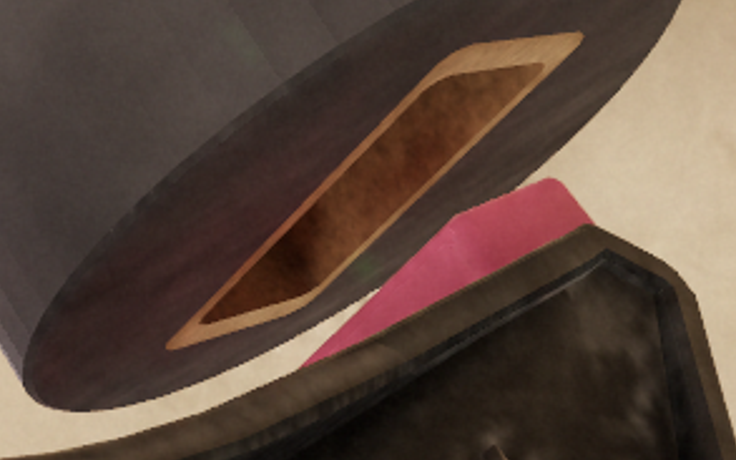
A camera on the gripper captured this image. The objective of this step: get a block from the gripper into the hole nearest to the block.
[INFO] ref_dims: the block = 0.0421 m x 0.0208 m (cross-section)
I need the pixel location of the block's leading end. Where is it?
(384, 307)
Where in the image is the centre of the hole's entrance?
(365, 199)
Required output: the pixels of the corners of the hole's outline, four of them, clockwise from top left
(437, 76), (553, 60), (310, 293), (190, 329)
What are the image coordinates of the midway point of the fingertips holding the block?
(400, 361)
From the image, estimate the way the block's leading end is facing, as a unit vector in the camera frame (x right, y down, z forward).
[-0.57, -0.80, 0.16]
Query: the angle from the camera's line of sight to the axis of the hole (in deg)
75°
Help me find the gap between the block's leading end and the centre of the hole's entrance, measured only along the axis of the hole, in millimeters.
10.9 mm
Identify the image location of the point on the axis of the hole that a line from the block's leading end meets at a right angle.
(421, 283)
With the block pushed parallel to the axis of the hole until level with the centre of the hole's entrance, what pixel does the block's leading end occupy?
(328, 223)
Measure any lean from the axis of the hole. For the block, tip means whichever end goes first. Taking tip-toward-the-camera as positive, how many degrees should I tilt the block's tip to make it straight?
-3 degrees
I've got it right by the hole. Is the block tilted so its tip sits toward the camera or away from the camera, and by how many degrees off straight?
Tip toward the camera, 3°
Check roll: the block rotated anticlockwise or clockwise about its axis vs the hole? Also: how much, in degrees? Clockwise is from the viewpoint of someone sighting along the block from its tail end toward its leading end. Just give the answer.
anticlockwise, 3°
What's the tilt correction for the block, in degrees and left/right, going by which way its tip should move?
2° right
